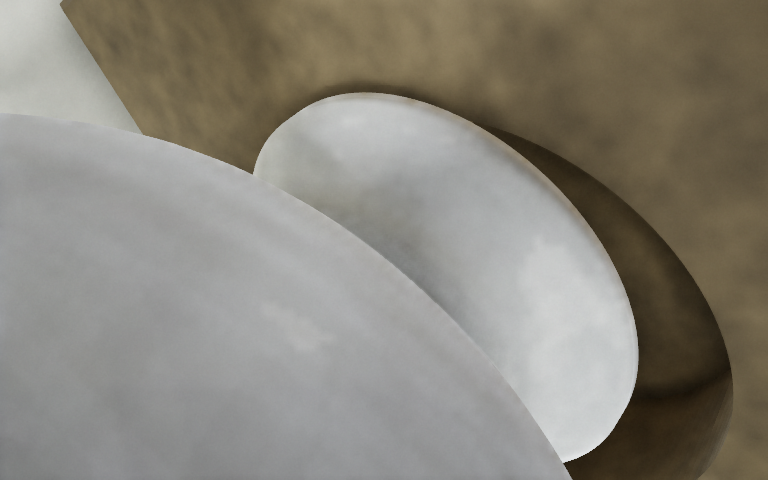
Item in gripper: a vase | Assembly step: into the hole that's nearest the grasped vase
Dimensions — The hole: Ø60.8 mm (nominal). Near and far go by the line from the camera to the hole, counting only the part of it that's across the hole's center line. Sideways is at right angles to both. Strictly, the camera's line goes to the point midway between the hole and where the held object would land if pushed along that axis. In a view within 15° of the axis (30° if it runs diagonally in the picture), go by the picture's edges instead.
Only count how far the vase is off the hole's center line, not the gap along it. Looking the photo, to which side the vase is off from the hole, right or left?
Left

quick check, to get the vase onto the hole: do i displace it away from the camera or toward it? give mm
away from the camera, 12.0 mm

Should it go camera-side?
No.
